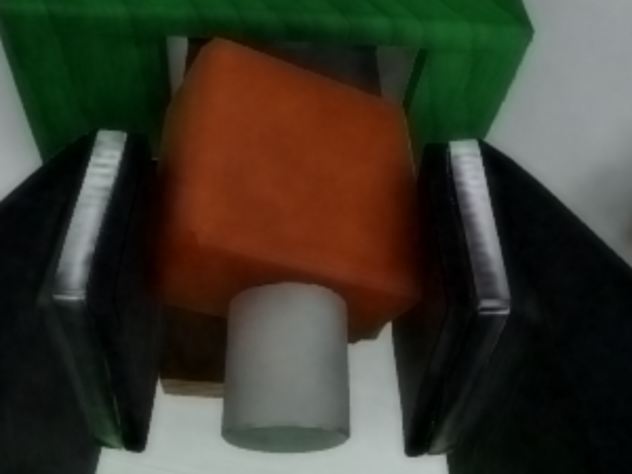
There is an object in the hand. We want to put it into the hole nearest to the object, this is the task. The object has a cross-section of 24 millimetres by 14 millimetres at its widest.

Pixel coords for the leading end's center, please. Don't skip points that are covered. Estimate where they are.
(288, 103)

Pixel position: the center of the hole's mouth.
(288, 99)

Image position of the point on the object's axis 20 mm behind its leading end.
(288, 266)

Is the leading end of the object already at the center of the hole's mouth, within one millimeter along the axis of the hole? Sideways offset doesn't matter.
yes

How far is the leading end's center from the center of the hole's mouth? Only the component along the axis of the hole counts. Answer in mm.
0.6 mm

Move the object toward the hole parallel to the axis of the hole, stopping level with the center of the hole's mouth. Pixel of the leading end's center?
(288, 99)

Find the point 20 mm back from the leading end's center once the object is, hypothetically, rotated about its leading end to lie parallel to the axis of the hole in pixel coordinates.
(288, 270)

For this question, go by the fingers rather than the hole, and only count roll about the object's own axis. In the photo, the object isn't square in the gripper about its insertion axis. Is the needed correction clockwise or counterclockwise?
Counterclockwise

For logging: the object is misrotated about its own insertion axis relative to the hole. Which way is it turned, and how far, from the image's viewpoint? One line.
clockwise 23.6 degrees

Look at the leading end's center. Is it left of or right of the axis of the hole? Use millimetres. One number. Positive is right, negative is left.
0.0

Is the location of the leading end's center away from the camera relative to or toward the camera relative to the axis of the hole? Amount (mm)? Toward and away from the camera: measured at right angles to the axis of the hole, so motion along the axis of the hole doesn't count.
0.1 mm toward

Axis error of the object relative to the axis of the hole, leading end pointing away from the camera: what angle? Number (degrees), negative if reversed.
+2.6

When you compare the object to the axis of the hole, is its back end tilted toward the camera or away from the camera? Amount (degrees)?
2.6 degrees toward

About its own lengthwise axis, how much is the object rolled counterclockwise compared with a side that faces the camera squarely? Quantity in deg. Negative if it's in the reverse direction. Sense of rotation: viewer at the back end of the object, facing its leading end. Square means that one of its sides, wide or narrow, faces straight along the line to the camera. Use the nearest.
-28.2
